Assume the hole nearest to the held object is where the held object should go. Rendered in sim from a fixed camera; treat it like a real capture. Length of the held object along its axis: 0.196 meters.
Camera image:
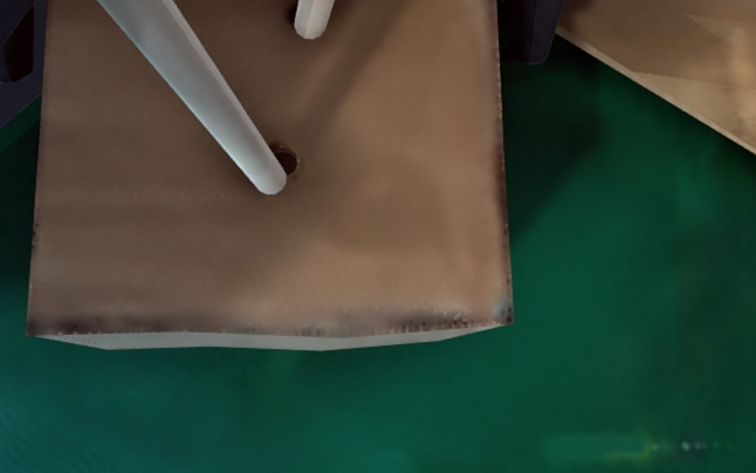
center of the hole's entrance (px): (282, 161)
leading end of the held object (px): (271, 179)
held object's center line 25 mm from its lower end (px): (242, 140)
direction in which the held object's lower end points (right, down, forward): [0.04, 0.27, 0.96]
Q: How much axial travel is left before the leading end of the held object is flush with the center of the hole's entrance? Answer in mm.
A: Hard to tell from nearly end-on: probably 0 to 12 mm. A side view would help.
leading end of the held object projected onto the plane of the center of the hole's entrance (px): (271, 180)
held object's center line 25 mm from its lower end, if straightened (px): (265, 147)
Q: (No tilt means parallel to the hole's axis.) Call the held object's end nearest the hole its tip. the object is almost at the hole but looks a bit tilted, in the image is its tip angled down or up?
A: its tip is angled down.
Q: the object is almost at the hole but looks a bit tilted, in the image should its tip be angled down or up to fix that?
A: its tip should be angled up.
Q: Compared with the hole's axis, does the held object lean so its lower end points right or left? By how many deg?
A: 7° right
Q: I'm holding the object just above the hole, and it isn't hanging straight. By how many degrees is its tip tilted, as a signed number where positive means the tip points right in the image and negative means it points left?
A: 7°
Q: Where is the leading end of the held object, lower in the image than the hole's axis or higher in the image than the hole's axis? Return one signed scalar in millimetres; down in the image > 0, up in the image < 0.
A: 3.0
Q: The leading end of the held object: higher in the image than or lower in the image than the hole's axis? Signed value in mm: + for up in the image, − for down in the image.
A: -3.0
